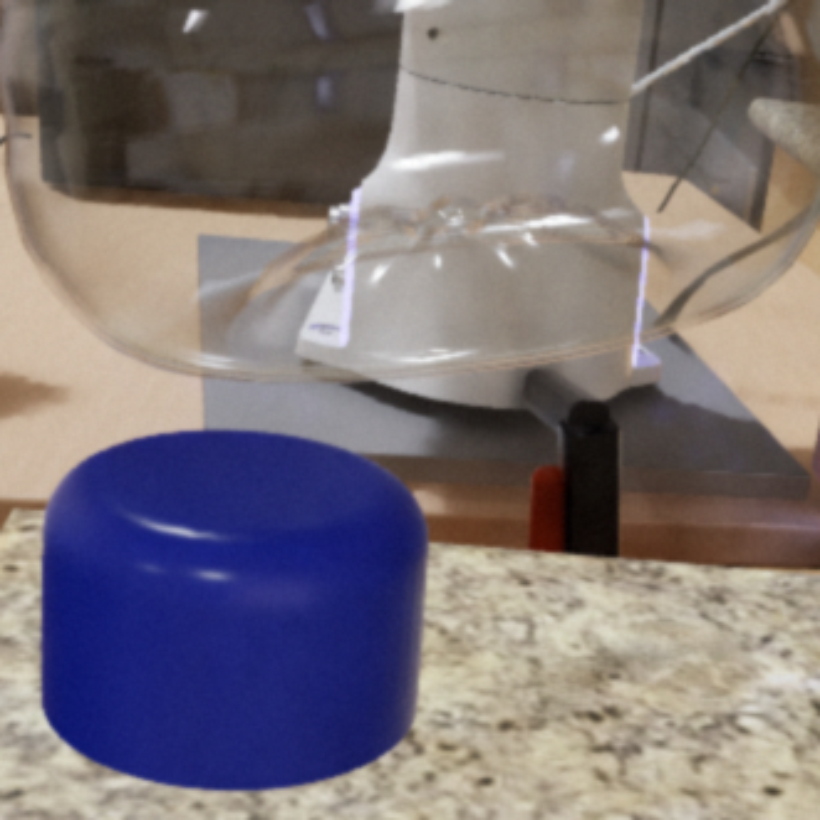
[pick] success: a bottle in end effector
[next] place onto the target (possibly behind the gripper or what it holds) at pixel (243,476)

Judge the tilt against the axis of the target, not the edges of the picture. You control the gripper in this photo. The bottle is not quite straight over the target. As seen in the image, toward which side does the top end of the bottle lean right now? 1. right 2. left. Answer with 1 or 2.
2

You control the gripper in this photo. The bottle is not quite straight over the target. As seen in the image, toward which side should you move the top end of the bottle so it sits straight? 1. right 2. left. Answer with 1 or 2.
1

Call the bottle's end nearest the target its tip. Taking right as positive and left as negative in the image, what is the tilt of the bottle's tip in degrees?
12.4°

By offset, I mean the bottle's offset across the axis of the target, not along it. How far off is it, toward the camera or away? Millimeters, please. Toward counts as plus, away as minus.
-6.9 mm

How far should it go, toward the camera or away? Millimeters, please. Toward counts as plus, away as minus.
+6.9 mm

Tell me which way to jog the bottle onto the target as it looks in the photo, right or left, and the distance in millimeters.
Left, 16.1 millimeters

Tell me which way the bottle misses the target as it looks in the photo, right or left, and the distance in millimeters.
Right, 16.1 millimeters

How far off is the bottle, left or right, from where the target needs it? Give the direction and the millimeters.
16.1 mm right
